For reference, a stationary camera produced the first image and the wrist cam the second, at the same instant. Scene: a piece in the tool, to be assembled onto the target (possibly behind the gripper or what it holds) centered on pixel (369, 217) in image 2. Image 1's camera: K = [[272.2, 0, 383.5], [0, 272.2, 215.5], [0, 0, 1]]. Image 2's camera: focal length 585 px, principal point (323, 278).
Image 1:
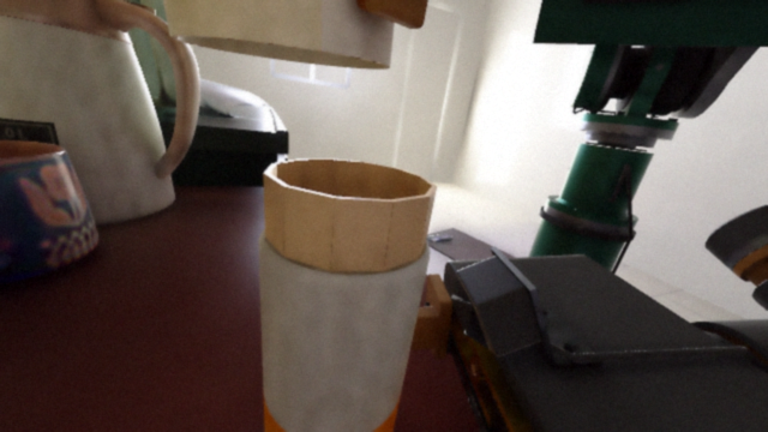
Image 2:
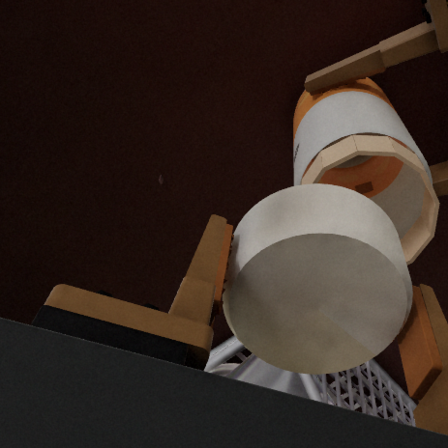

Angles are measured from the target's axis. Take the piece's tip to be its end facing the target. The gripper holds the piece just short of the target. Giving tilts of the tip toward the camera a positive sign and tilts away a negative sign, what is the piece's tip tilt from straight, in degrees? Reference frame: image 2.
+5°

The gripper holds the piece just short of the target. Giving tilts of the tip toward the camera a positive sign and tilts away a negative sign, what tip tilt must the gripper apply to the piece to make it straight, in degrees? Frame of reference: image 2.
-5°

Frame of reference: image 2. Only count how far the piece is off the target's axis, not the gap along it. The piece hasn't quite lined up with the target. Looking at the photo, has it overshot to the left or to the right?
It has overshot to the left.
